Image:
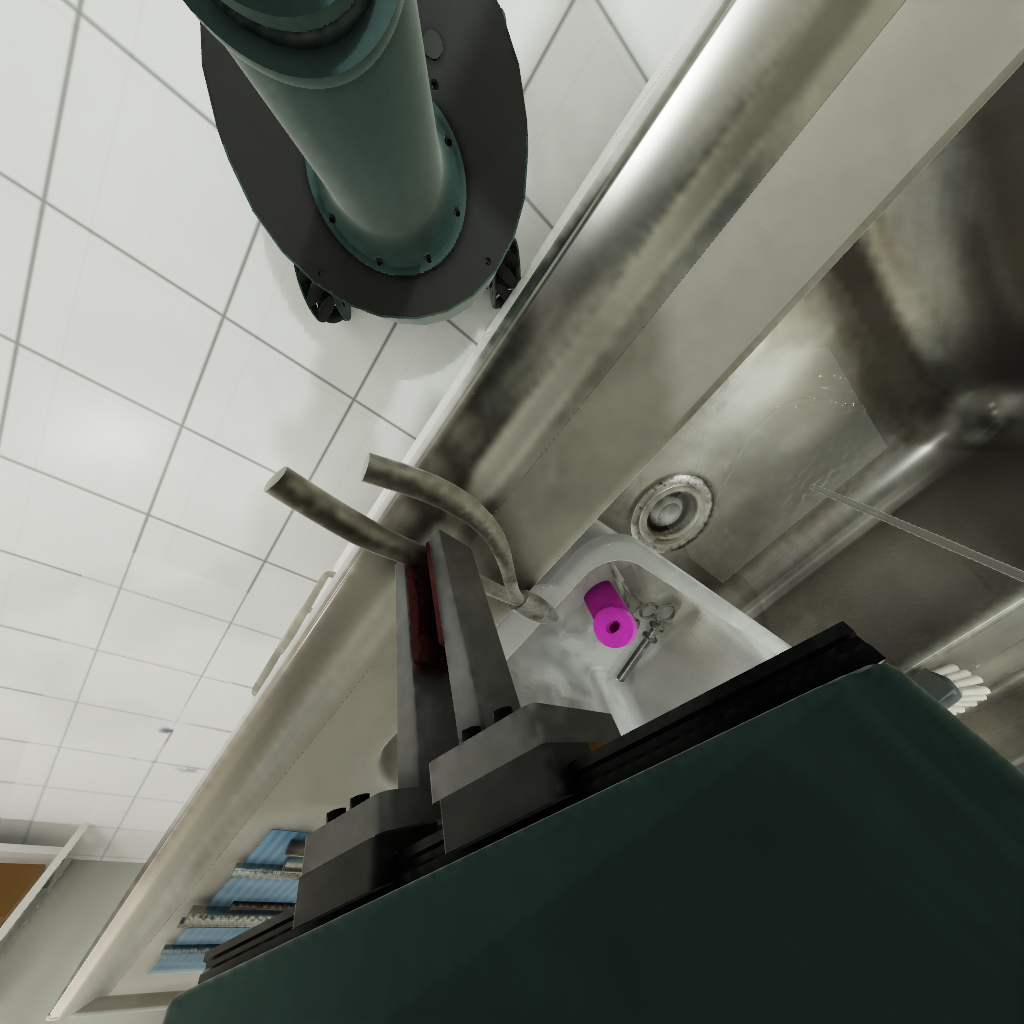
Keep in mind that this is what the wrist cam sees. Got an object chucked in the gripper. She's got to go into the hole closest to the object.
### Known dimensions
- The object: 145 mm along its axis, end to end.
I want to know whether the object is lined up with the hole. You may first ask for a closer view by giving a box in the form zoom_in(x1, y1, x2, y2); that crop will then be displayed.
zoom_in(500, 550, 650, 700)
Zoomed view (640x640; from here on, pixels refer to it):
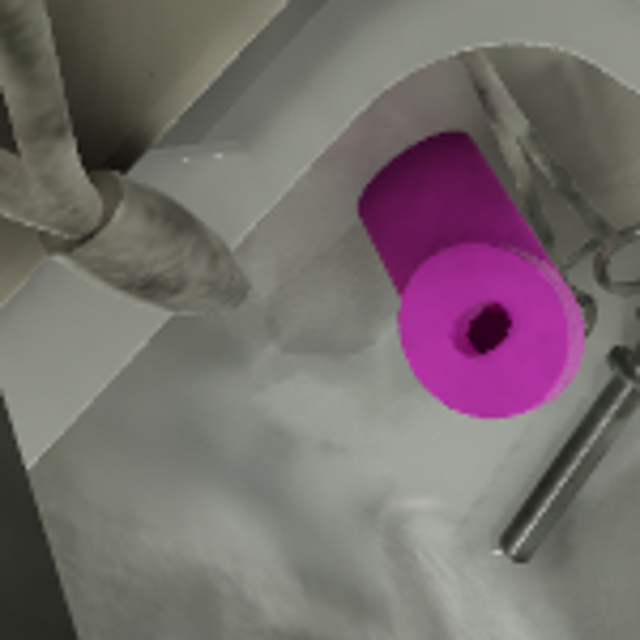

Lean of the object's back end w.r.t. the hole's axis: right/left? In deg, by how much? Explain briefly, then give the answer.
Leading end at [228, 293]
30 mm back along its center line: [101, 224]
If it were straight, that would be at [127, 291]
The difference has a component of 30.4 px left
At about 7.86 px/mm, that's 30.4 / 7.86 = 3.9 mm
Its back end leans asin(3.9 / 30) = 7° that way, so its leading end points right
Answer: Left, 7 degrees

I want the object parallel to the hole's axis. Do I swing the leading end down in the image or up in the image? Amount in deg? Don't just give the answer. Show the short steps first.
Leading end at [228, 293]
30 mm back along its center line: [101, 224]
If it were straight, that would be at [127, 291]
The difference has a component of 68.6 px up in the image
At about 9.16 px/mm, that's 68.6 / 9.16 = 7.5 mm
Its back end leans asin(7.5 / 30) = 14° that way, so its leading end points down in the image
Answer: Up, 14 degrees

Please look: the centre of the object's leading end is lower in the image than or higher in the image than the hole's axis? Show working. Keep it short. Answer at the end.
Leading end at [228, 293], hole at [480, 328]
Gap along the axis ≈ 141.8 mm
Pushed straight in, it lands at [475, 299]
Its miss has a component of 29.5 px up in the image
Scale that way ≈ 4.94 px/mm
Offset = 29.5 / 4.94 = 6.0 mm
Answer: Higher

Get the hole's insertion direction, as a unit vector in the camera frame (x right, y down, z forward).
[0.48, 0.28, 0.83]

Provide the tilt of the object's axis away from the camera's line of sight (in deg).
33 degrees

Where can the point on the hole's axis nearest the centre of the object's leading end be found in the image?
[233, 342]
